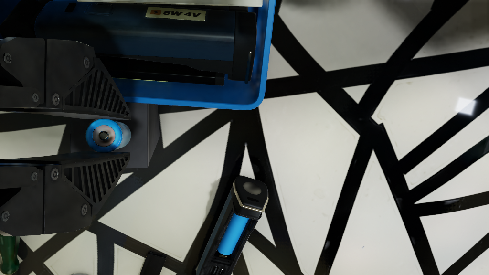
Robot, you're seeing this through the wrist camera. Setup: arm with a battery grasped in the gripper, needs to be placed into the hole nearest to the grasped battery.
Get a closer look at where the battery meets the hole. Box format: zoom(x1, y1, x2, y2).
zoom(60, 70, 180, 190)
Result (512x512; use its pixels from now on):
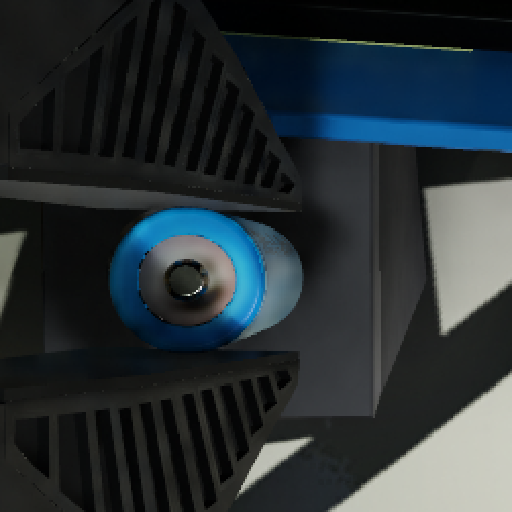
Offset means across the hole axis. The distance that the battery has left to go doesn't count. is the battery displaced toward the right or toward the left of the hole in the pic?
toward the right
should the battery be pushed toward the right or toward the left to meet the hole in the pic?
toward the left
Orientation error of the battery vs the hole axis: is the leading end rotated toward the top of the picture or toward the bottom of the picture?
Down
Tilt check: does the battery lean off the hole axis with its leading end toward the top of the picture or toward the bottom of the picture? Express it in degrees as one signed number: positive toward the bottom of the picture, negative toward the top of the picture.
+3.8
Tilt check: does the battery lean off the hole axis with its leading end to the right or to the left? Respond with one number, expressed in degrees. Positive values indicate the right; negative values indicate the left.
-1.0
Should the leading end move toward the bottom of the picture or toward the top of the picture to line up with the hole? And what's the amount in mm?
Down, 0.2 mm
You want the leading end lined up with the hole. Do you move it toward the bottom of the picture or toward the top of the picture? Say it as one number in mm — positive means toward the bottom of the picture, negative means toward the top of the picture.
+0.2
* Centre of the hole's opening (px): (181, 274)
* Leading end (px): (245, 277)
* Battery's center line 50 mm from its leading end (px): (204, 279)
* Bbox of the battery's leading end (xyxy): [186, 221, 303, 333]
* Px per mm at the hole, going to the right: 6.2
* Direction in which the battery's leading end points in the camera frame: [-0.23, -0.01, 0.97]
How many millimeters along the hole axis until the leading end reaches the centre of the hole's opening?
Can't tell exactly when looking along the axis: roughly 0 to 20 mm. A side view would help.
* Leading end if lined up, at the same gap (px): (167, 279)
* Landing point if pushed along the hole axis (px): (254, 271)
